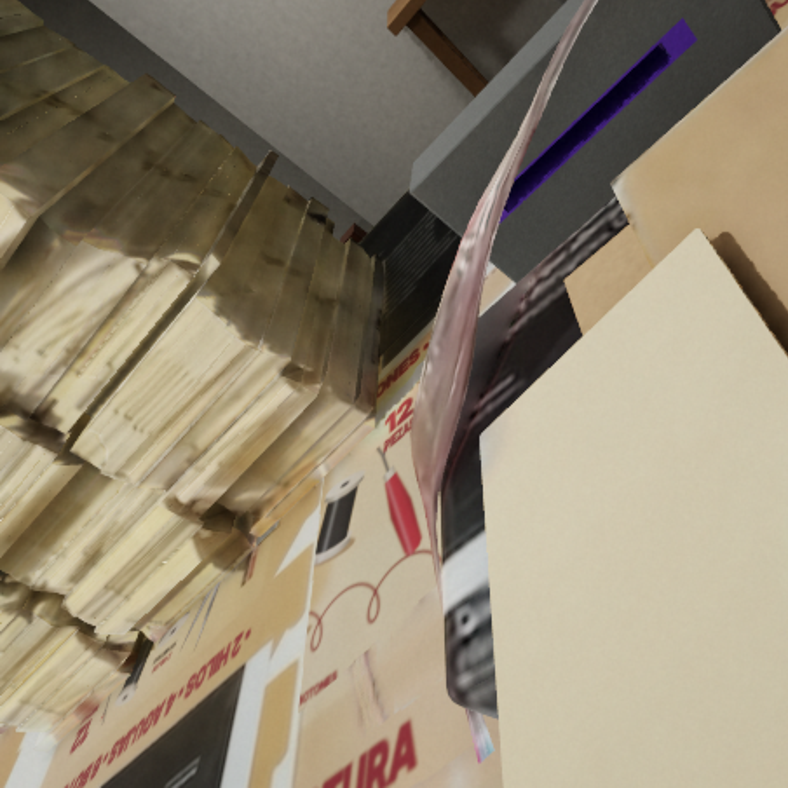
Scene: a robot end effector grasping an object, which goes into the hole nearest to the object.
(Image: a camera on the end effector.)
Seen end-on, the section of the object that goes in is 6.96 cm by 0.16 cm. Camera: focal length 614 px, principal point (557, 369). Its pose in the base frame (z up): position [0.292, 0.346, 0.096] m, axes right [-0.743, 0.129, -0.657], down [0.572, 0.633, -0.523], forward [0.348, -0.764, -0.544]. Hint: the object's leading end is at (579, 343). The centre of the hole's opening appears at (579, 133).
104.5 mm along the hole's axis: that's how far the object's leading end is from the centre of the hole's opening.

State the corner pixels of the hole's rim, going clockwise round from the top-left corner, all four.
(494, 200), (660, 42), (672, 59), (508, 212)

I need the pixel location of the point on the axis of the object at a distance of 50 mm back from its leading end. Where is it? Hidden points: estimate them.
(633, 536)

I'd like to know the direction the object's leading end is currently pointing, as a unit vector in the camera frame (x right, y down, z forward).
[-0.14, -0.64, 0.76]

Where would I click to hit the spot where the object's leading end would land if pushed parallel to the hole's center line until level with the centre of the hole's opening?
(532, 163)

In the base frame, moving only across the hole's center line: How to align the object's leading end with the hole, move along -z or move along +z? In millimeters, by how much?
-z, 3.5 mm

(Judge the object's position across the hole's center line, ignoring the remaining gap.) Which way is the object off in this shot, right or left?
It's off to the left.

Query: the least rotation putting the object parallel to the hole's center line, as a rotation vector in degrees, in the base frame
[1, 0, 0]

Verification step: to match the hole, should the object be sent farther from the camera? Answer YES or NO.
NO

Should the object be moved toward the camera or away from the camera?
toward the camera

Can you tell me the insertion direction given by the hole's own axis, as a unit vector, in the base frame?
[0.00, -1.00, 0.00]

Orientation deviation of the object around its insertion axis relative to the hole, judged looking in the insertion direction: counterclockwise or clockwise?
counterclockwise

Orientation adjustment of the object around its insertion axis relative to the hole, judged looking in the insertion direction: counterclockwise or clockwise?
clockwise

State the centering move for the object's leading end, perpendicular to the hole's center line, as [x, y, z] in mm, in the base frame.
[-18.4, 0.0, -3.5]

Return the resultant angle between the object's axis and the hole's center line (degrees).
0.9°
